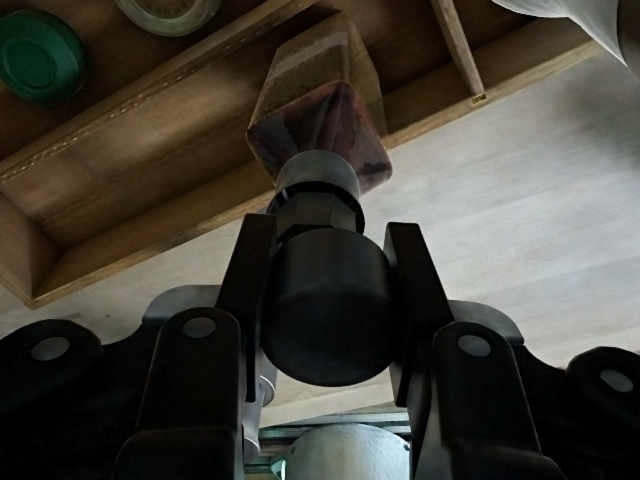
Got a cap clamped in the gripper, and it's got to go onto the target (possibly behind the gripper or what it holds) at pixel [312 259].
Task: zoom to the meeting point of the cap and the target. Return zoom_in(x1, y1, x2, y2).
zoom_in(220, 120, 450, 350)
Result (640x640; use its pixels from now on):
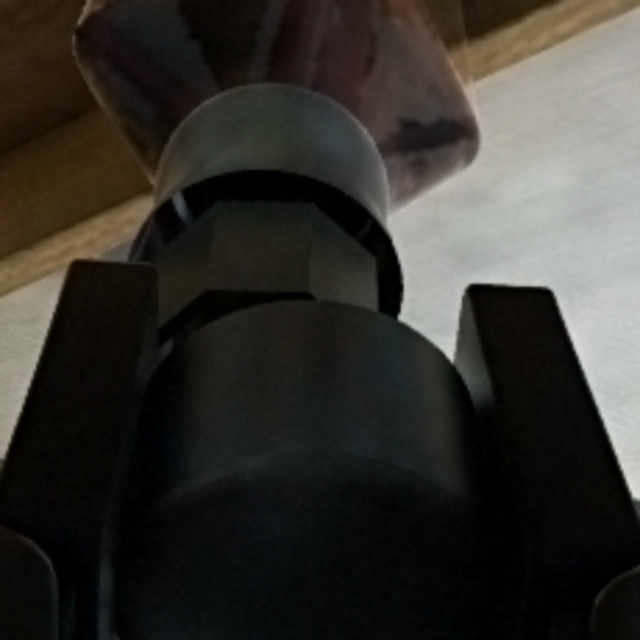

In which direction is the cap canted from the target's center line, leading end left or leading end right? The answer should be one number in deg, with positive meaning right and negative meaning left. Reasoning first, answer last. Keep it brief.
Leading end at [307, 443]
10 mm back along its center line: [307, 532]
If it were straight, that would be at [304, 536]
The difference has a component of 2.9 px right
At about 13.96 px/mm, that's 2.9 / 13.96 = 0.2 mm
Its rear end leans asin(0.2 / 10) = 1° that way, so its leading end points left
=> -1

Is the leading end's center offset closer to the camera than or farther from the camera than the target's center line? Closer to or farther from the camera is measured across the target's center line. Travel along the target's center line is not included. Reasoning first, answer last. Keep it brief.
Leading end at [307, 443], target at [258, 387]
Gap along the axis ≈ 12.8 mm
Pushed straight on, it lands at [310, 343]
Its miss has a component of 47.4 px closer to the camera
Scale that way ≈ 9.11 px/mm
Offset = 47.4 / 9.11 = 5.2 mm
=> Closer

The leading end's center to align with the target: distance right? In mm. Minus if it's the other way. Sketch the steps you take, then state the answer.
Leading end at [307, 443], target at [258, 387]
Gap along the axis ≈ 12.8 mm
Pushed straight on, it lands at [310, 343]
Its miss has a component of 49.3 px right
Scale that way ≈ 11.63 px/mm
Offset = 49.3 / 11.63 = 4.2 mm
=> -4.2
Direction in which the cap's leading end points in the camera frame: [0.02, -0.57, 0.82]
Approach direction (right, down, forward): [0.04, -0.60, 0.80]
